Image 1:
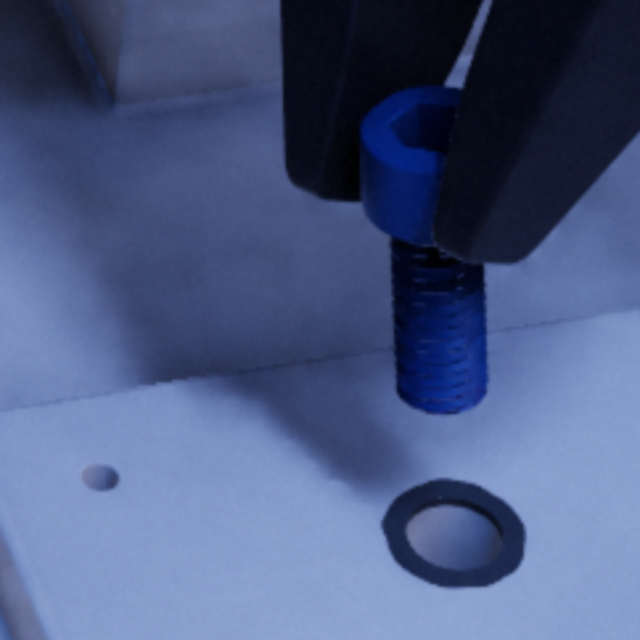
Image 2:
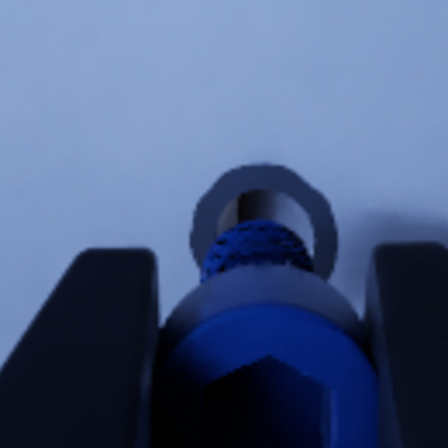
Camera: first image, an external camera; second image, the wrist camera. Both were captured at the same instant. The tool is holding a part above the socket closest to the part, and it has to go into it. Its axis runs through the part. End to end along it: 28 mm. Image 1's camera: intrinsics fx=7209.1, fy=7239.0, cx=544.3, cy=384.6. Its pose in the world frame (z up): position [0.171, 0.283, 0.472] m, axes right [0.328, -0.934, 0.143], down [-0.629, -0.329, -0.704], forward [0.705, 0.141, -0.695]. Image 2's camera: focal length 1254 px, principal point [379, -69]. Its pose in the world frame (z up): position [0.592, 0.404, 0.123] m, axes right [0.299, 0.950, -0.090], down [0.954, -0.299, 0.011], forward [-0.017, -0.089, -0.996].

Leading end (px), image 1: [442, 389]
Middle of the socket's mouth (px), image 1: [455, 534]
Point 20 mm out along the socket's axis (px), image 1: [485, 375]
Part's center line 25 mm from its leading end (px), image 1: [433, 157]
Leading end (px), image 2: [257, 273]
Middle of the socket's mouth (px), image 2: [264, 239]
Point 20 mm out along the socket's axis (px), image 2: [213, 311]
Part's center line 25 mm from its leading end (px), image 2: [263, 403]
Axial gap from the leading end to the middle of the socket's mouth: 17.8 mm
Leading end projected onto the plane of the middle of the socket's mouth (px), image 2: [295, 215]
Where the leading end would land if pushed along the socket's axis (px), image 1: [415, 530]

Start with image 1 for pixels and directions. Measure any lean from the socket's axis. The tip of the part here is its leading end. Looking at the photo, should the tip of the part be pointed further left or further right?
It should be pointed further left.

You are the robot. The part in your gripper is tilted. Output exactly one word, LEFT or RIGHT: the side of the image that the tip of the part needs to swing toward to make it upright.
LEFT

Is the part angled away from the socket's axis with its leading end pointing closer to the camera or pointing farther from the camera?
Closer

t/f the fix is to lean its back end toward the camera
true

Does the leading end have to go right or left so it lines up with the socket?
Right

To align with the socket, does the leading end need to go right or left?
Right
